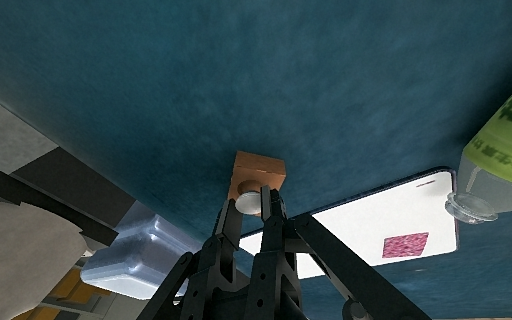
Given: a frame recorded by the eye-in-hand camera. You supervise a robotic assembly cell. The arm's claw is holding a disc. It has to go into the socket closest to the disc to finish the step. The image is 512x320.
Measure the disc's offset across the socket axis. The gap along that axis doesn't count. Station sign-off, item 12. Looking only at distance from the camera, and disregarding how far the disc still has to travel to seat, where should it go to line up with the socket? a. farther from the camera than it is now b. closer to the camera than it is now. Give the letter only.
a

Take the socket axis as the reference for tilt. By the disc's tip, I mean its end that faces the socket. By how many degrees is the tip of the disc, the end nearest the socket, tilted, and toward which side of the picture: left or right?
7° to the left
